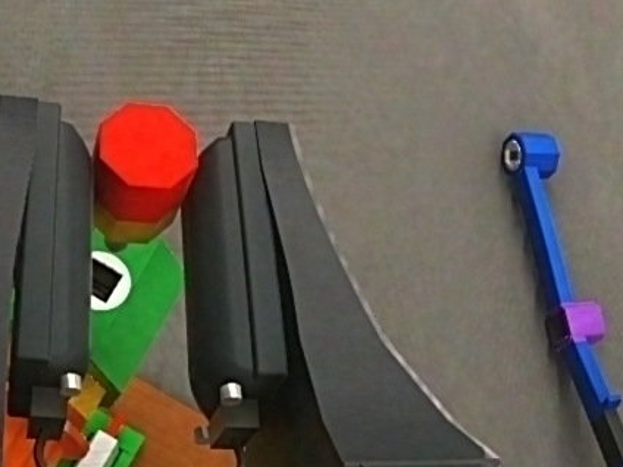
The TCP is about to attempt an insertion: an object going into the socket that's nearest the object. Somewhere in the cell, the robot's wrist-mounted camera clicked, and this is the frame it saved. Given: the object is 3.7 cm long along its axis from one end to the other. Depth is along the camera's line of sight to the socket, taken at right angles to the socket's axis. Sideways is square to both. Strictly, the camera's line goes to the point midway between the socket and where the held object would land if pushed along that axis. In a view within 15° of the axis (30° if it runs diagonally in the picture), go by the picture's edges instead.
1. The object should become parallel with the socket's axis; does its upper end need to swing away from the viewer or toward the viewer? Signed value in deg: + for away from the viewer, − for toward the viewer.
-1
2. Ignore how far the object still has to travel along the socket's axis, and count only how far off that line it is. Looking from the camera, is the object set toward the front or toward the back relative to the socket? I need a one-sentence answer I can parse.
It is set toward the back.
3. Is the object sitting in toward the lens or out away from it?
out
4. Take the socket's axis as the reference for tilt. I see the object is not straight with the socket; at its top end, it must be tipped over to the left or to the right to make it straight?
It must be tipped to the right.
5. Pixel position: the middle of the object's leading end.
(114, 244)
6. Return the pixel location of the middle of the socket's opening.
(99, 280)
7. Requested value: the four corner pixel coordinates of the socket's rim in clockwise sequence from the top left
(93, 259), (121, 276), (105, 301), (77, 284)
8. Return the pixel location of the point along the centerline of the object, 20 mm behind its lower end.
(131, 195)
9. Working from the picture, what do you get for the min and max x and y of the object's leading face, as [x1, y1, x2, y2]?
[103, 234, 126, 255]
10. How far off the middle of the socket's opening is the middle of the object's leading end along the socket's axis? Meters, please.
0.0125 m
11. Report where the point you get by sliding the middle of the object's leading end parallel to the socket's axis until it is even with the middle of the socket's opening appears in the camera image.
(104, 269)
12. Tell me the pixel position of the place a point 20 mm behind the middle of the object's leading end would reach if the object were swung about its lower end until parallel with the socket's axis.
(133, 198)
